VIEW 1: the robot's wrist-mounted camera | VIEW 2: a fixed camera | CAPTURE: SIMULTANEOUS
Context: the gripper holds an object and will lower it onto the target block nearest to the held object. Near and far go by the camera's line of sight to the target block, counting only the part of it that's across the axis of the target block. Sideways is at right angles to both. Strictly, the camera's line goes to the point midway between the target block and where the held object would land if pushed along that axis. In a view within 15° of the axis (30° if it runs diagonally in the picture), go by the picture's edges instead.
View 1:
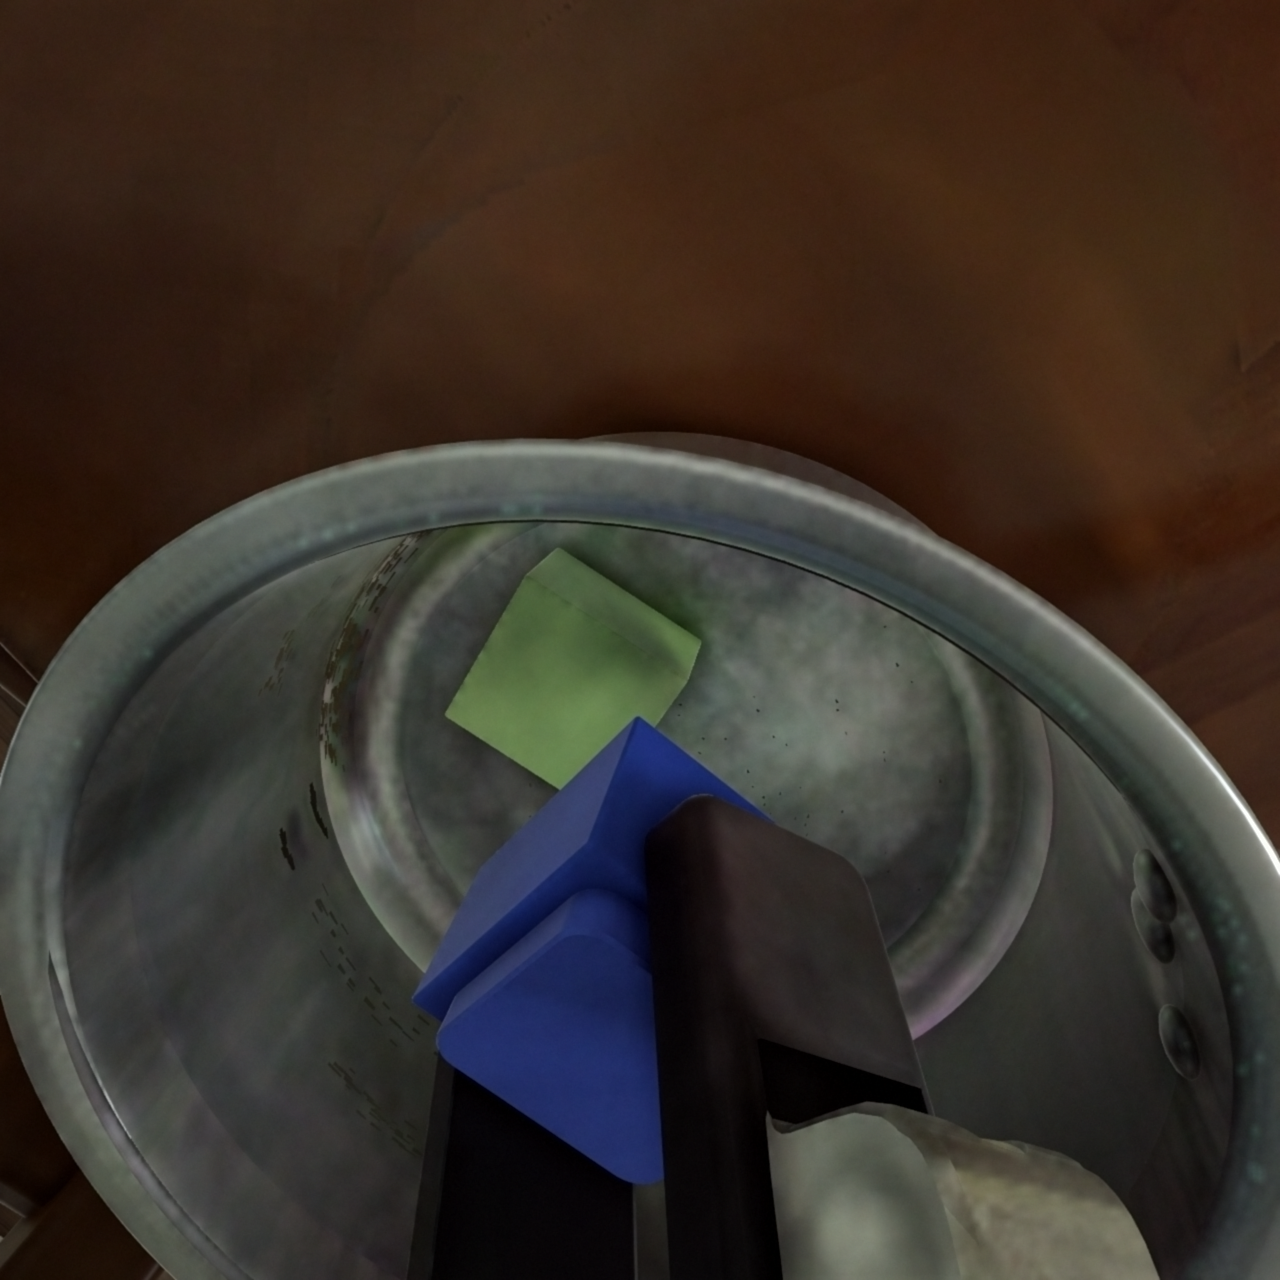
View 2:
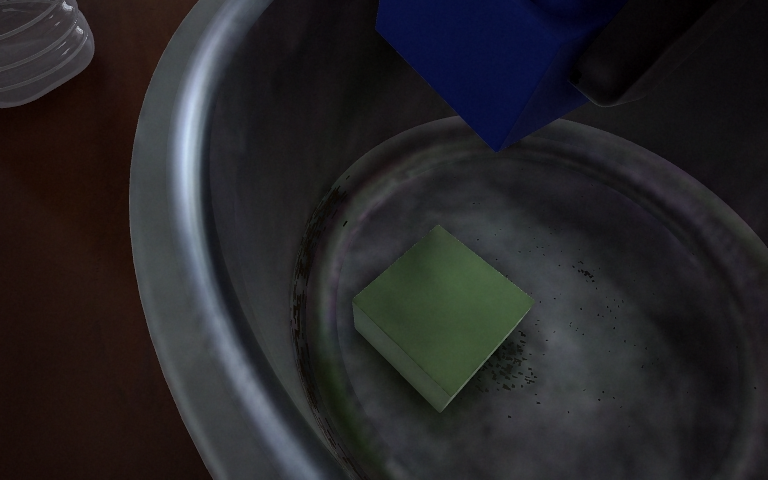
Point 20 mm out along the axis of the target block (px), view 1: [524, 755]
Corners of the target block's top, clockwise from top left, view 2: [350, 298], [438, 222], [537, 301], [451, 398]
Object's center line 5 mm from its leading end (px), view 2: [509, 33]
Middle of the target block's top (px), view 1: [560, 699]
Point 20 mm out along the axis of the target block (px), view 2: [459, 258]
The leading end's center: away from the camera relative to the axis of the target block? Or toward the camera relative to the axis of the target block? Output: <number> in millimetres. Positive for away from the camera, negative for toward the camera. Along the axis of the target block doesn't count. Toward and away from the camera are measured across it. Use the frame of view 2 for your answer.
24.8
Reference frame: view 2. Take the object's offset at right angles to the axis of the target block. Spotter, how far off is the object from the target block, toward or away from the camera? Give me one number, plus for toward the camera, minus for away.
-24.8 mm
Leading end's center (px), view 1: [662, 879]
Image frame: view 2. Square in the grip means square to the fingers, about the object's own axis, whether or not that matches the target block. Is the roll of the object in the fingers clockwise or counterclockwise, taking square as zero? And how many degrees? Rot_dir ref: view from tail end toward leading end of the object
Clockwise, 0.7°
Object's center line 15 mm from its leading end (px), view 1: [633, 990]
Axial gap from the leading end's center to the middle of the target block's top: 47.7 mm
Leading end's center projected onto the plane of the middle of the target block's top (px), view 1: [708, 701]
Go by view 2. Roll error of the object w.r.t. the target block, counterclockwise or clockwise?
Clockwise
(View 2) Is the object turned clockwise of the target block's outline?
Yes.
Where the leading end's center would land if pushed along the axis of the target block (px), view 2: [452, 216]
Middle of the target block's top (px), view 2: [444, 300]
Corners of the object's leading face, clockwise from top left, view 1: [479, 867], [638, 712], [868, 893], [682, 1013]
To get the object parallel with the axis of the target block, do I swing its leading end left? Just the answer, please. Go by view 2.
No
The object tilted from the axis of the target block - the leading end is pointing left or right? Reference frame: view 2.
Left
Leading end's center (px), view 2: [497, 58]
